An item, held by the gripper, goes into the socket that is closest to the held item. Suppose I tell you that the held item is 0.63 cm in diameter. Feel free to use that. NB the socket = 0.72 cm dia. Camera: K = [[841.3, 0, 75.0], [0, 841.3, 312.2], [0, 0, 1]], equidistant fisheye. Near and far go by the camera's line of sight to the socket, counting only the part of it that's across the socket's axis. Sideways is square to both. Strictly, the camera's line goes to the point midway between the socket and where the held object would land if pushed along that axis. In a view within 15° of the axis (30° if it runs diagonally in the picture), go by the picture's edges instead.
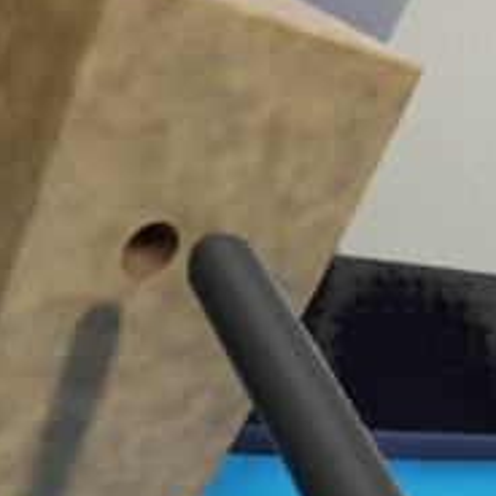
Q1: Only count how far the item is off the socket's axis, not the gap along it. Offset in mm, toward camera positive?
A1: 10.0 mm

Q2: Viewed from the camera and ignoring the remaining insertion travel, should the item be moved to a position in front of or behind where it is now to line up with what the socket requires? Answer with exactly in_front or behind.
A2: behind

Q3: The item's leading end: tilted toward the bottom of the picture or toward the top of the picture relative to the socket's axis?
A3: up

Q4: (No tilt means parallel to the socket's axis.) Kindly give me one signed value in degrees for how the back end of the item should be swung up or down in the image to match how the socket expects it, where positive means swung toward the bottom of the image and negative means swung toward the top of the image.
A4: -12°

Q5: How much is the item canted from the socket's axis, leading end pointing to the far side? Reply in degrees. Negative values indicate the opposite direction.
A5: 3

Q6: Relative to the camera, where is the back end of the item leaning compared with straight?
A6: Toward the camera
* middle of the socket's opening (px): (150, 250)
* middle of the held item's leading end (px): (208, 244)
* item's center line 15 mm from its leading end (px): (282, 372)
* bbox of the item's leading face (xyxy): [181, 221, 236, 267]
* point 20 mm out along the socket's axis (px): (261, 368)
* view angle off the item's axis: 48°
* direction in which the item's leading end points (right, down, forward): [-0.27, -0.70, 0.66]
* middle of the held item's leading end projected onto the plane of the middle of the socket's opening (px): (131, 171)
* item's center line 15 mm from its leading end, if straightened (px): (317, 350)
